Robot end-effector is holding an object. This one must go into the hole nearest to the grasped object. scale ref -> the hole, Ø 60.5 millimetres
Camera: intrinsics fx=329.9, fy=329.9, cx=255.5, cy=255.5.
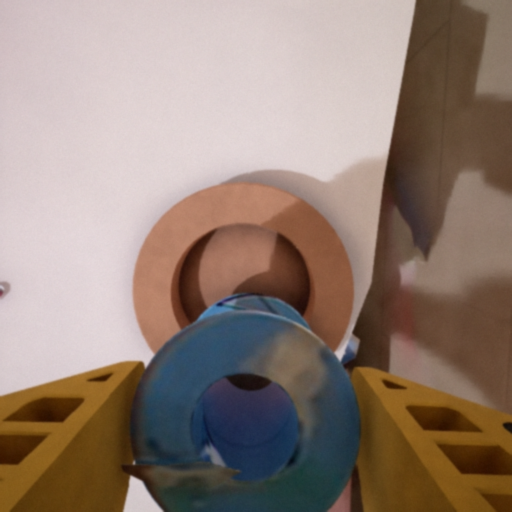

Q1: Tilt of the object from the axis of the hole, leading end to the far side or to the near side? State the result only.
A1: far side
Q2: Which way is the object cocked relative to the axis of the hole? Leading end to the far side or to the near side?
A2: far side
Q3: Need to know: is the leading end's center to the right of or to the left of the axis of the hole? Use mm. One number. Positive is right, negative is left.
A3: 6.3
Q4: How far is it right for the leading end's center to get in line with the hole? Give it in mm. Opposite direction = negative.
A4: -6.3
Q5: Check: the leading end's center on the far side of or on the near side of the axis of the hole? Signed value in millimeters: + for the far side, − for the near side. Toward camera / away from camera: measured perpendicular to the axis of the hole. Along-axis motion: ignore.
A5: 24.7
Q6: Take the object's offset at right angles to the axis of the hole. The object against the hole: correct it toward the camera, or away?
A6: toward the camera
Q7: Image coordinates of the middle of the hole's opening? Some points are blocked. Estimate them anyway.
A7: (242, 295)
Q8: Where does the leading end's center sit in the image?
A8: (250, 360)
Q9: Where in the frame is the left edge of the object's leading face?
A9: (184, 352)
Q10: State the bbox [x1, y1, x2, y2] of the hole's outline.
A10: [170, 222, 315, 364]
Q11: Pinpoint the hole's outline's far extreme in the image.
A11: (235, 363)
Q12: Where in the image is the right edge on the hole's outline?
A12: (314, 303)
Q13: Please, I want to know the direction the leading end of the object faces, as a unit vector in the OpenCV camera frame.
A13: [0.01, 0.04, 1.00]
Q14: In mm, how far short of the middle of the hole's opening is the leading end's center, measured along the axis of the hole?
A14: Hard to tell from nearly end-on: probably 5 to 20 mm. A look from the side would settle it.
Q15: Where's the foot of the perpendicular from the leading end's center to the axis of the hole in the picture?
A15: (241, 299)
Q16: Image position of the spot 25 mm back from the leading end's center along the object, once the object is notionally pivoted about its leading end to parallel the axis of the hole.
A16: (248, 393)
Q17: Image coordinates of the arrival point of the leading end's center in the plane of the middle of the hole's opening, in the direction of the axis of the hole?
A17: (251, 353)
